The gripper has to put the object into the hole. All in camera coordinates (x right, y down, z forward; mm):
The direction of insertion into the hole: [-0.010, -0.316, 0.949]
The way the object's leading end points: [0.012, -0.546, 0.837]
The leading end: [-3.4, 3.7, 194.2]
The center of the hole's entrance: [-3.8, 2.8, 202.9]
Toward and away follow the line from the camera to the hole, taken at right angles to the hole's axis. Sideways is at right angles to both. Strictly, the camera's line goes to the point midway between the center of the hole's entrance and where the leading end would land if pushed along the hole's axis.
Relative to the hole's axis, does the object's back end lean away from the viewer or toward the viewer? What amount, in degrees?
15 degrees away

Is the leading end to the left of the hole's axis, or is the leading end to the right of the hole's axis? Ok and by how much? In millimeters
0.3 mm right

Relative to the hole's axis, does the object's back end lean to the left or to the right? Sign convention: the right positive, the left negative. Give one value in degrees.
-1
